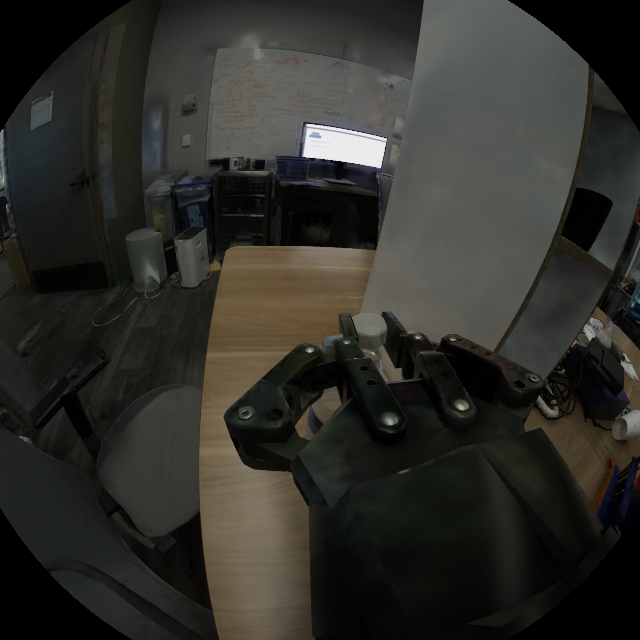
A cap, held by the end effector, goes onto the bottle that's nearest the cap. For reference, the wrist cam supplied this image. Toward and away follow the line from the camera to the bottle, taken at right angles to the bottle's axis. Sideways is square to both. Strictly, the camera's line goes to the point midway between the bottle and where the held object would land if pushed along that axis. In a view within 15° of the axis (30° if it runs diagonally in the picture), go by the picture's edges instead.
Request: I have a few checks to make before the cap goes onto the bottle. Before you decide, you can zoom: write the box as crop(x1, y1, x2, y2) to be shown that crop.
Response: crop(310, 280, 410, 380)
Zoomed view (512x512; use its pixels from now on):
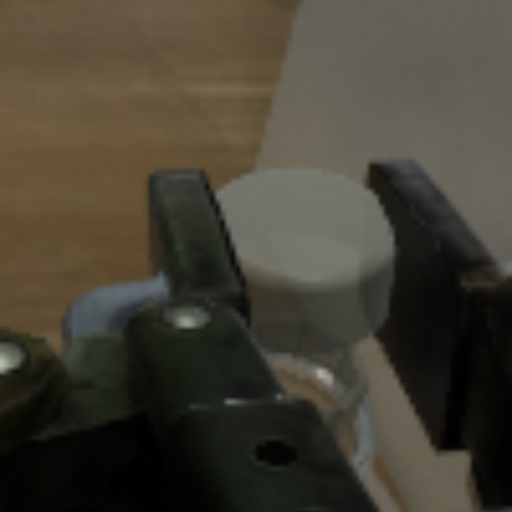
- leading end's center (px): (293, 290)
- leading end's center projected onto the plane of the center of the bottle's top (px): (271, 357)
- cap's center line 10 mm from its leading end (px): (299, 227)
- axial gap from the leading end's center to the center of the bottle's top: 12.1 mm
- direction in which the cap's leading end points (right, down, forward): [0.04, 0.82, 0.57]
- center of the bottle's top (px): (299, 361)
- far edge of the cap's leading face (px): (313, 235)
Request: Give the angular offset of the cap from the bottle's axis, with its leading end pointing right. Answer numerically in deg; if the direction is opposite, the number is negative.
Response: 10
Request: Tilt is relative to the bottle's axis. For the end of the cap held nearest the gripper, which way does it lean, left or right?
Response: left
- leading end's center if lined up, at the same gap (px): (323, 294)
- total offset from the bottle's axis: 4.0 mm
